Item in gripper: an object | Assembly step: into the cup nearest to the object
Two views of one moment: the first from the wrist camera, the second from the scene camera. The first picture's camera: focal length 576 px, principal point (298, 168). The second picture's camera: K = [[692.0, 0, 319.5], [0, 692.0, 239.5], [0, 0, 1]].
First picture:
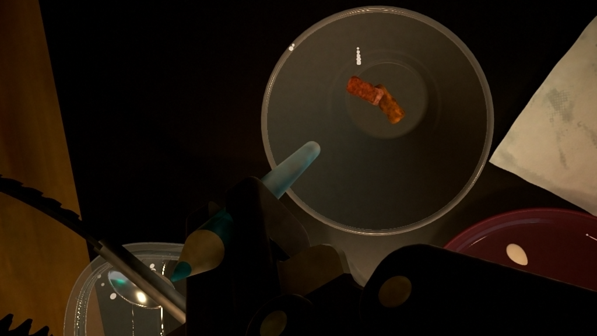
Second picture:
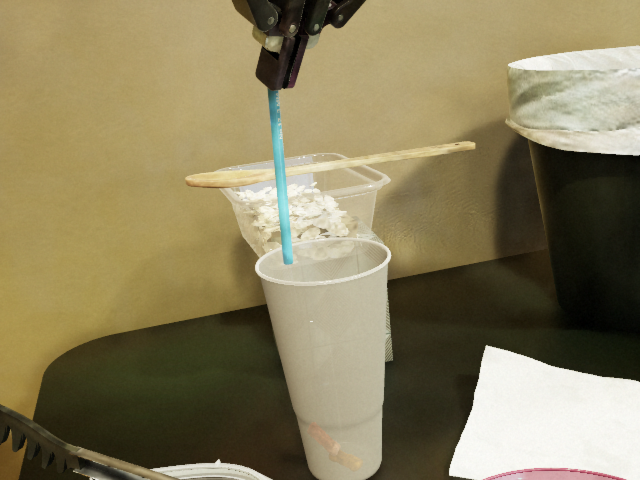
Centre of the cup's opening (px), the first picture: (373, 124)
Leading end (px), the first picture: (312, 149)
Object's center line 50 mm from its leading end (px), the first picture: (294, 165)
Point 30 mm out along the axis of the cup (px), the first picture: (369, 133)
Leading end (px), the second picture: (288, 263)
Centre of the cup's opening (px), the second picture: (322, 258)
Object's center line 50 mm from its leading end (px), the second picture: (282, 194)
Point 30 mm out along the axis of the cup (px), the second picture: (318, 218)
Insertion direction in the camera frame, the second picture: [0.10, 0.95, 0.29]
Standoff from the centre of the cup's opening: 2.9 mm
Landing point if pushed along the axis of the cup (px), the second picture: (288, 267)
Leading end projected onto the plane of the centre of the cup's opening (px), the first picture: (313, 148)
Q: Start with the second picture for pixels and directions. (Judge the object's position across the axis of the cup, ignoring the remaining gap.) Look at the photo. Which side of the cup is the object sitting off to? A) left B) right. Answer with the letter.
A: A
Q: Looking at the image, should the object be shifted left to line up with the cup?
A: No
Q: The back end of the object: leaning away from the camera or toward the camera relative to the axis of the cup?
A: Away
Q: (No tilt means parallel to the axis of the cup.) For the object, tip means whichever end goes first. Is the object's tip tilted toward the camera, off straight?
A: Yes.
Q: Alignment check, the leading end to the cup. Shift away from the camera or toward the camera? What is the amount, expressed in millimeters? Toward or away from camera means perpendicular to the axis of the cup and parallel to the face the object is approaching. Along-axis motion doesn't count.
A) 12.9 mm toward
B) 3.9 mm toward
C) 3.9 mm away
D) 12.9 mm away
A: D
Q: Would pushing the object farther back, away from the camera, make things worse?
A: No
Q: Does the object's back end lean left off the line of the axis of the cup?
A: No
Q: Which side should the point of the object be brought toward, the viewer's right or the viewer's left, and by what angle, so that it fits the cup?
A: The viewer's right, 1.7°
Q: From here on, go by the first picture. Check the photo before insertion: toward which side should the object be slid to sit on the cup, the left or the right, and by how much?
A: The right, 25.8 mm
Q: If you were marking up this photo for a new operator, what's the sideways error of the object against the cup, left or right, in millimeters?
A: Left, 25.8 mm
